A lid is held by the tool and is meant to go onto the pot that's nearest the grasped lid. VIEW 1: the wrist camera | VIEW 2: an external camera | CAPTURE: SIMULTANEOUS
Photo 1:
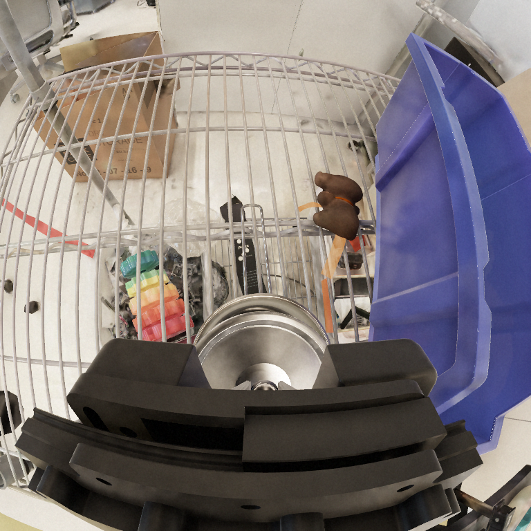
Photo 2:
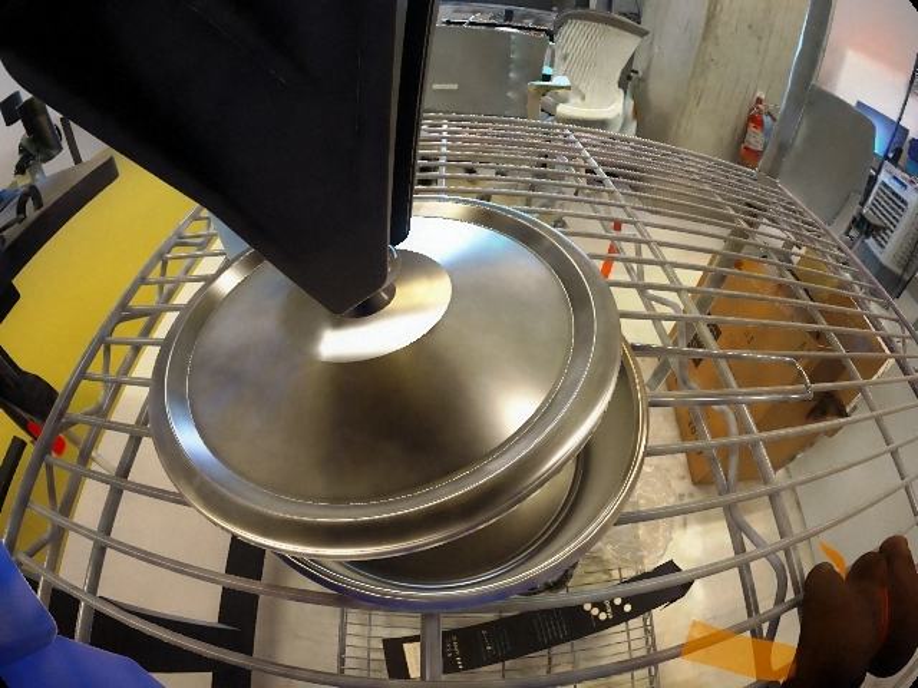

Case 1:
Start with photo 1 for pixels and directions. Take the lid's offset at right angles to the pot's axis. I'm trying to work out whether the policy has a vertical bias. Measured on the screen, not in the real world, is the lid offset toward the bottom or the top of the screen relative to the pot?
Bottom
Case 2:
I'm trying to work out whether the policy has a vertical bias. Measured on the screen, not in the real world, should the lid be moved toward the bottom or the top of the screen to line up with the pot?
Top
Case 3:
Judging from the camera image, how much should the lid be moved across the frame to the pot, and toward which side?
3.0 mm toward the right
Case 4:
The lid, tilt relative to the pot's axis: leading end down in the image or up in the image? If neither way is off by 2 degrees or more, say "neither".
up
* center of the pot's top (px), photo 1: (264, 365)
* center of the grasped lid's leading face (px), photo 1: (262, 387)
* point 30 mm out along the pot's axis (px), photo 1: (272, 372)
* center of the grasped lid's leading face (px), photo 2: (367, 312)
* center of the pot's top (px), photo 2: (429, 361)
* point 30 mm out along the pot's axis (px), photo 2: (428, 242)
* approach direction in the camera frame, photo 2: [-0.05, 0.67, 0.74]
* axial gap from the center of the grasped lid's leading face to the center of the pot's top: 9.9 mm
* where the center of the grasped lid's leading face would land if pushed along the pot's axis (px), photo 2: (372, 345)
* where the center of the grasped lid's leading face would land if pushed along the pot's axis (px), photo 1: (260, 384)
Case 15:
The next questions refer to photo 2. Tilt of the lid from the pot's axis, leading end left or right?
right
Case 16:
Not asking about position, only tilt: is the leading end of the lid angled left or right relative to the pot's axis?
right
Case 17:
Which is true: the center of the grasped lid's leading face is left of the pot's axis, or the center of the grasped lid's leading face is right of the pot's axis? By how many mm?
left, 12.1 mm
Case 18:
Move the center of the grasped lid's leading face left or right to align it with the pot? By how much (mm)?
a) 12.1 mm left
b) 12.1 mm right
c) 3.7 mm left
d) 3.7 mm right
b
